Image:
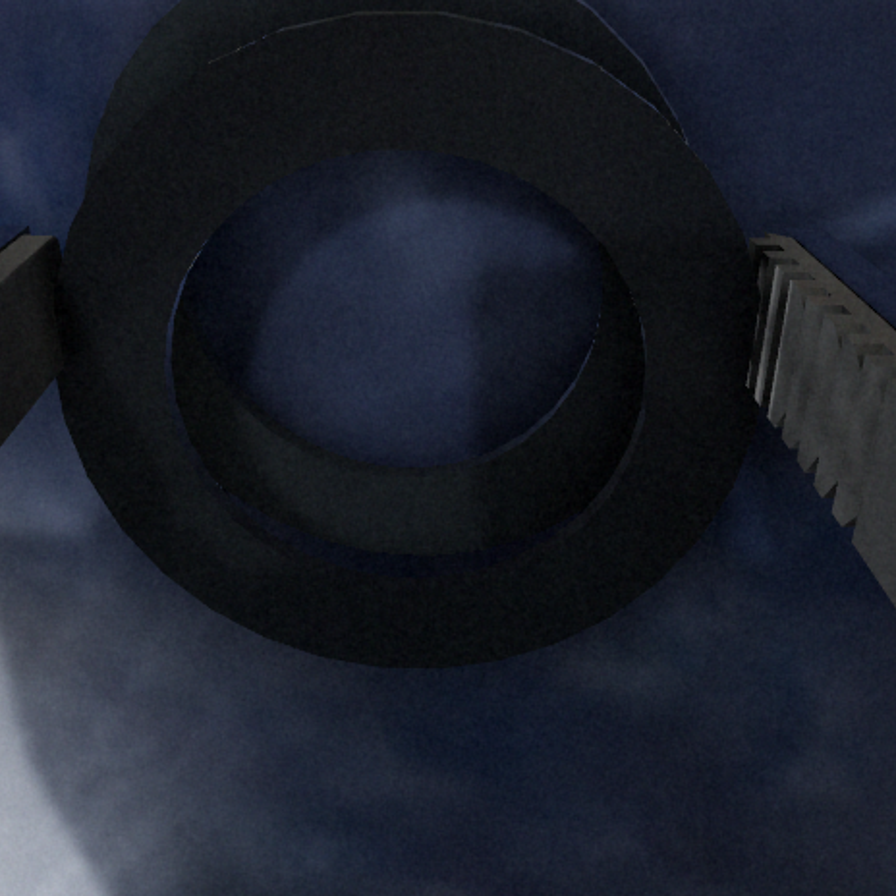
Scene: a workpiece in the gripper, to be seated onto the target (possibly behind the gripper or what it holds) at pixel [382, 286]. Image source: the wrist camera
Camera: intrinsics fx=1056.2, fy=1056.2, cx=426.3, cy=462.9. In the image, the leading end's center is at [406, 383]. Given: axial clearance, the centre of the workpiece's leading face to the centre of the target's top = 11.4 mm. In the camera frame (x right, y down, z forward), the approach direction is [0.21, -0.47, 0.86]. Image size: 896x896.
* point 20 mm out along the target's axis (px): [325, 361]
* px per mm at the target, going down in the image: 9.4
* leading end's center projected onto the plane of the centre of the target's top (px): [430, 339]
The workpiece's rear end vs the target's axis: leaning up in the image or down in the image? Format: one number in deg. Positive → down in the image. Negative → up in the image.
1
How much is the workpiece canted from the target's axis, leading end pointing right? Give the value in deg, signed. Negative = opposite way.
-9
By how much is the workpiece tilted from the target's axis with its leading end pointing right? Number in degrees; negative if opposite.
-9
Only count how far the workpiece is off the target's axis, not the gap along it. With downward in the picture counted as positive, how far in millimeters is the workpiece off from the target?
+5.4 mm
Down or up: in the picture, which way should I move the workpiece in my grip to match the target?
up
